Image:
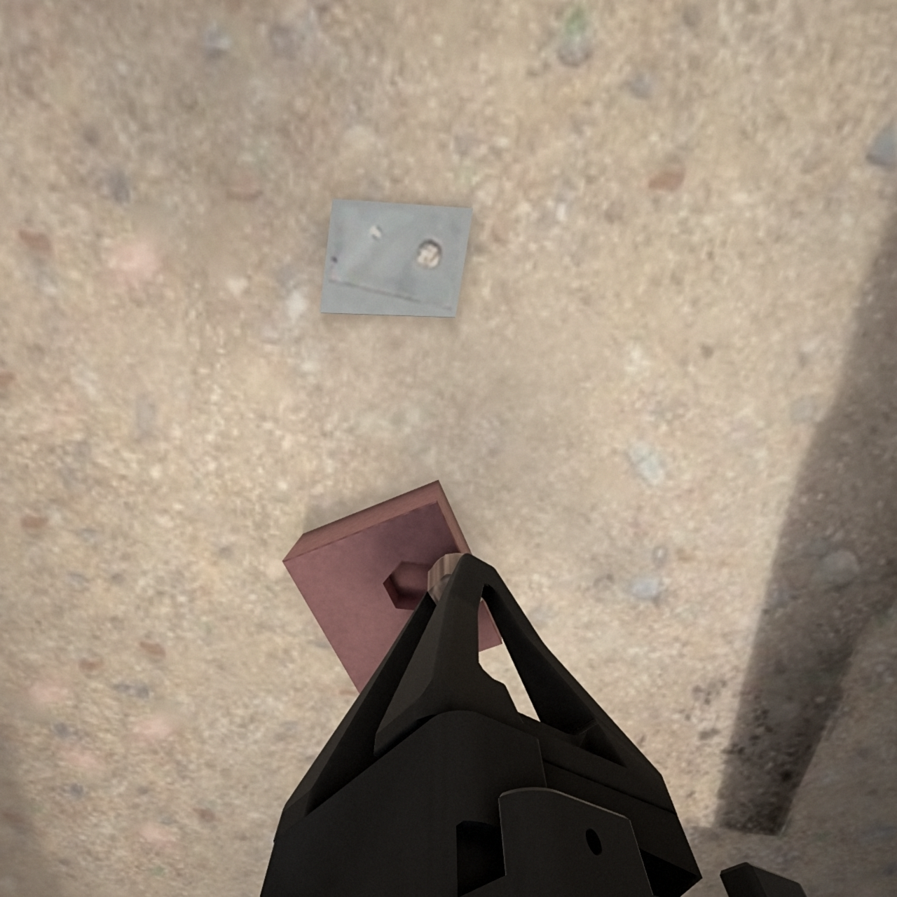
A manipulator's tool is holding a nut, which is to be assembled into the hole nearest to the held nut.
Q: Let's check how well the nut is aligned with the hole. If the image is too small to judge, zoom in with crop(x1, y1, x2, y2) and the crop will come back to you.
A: crop(340, 390, 630, 680)
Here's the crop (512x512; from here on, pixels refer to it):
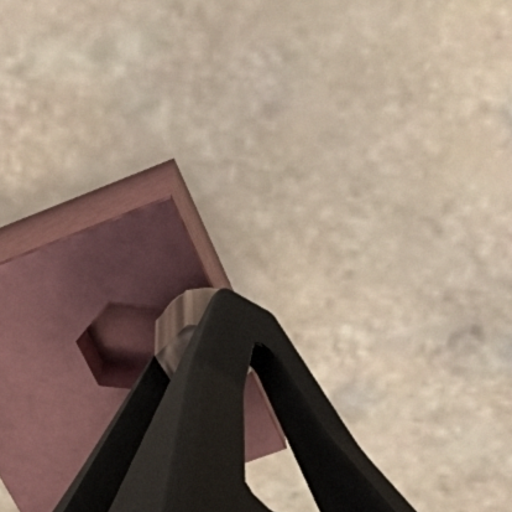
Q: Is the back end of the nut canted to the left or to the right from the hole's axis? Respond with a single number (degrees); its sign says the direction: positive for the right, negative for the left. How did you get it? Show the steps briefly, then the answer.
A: Leading end at (205, 318)
10 mm back along its center line: (208, 355)
If it were straight, that would be at (206, 345)
The difference has a component of 2.5 px to the right
At about 4.82 px/mm, that's 2.5 / 4.82 = 0.5 mm
Its back end leans asin(0.5 / 10) = 3° that way, so its leading end points to the left
Final answer: 3
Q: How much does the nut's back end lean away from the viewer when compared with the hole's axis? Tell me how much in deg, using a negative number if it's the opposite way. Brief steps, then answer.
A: If it were straight, the nut would be seen about 31° from end-on
It's seen about 47° from end-on
Its back end leans 47 - 31 = 16° away from the viewer, so its leading end points toward the viewer
Final answer: 16
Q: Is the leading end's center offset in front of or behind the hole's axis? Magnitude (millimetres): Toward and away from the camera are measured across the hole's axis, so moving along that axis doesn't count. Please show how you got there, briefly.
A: Leading end at (205, 318), hole at (131, 347)
Gap along the axis ≈ 12.8 mm
Pushed straight in, it lands at (204, 289)
Its miss has a component of 62.0 px toward the viewer
Scale that way ≈ 3.72 px/mm
Offset = 62.0 / 3.72 = 16.7 mm
Final answer: In front, 16.7 mm
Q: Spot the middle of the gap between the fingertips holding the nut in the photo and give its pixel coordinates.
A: (212, 335)
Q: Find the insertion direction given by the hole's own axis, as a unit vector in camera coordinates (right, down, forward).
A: [0.00, -0.25, 0.97]
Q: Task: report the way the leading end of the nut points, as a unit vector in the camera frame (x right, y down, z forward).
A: [-0.03, -0.50, 0.87]
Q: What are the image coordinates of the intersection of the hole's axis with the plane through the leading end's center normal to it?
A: (126, 380)
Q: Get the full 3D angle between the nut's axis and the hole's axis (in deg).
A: 15°
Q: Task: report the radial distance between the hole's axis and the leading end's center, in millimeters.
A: 23.5 mm
